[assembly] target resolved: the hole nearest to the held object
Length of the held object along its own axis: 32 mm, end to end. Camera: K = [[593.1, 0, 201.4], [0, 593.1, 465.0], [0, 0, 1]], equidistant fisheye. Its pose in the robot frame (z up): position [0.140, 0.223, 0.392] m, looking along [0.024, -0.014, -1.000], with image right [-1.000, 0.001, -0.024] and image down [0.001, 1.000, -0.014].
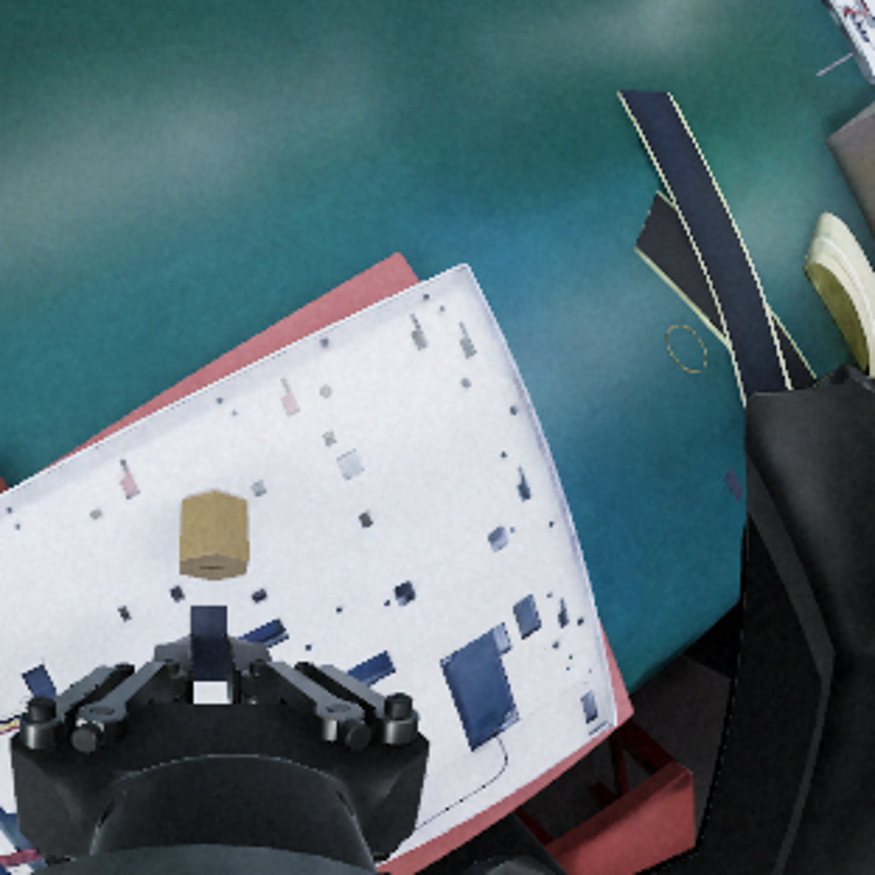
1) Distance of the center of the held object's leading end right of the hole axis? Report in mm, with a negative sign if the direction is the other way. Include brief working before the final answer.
Leading end at x=208, y=604, hole at x=213, y=568
Gap along the axis ≈ 16.8 mm
Pushed straight in, it lands at x=208, y=566
Its miss has a component of 4.9 px left
Scale that way ≈ 2.39 px/mm
Offset = 4.9 / 2.39 = 2.1 mm
=> -2.1

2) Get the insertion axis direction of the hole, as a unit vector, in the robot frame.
[0.00, -0.86, -0.51]

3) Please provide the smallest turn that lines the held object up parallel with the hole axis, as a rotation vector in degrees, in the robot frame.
[5, 0, 0]

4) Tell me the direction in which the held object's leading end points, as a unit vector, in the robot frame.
[0.00, -0.90, -0.44]

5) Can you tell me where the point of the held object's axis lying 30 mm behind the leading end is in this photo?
x=208, y=677

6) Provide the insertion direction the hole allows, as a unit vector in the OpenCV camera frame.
[0.01, -0.85, 0.52]

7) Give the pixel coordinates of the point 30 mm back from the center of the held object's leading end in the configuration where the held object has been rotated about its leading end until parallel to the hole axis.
x=207, y=677
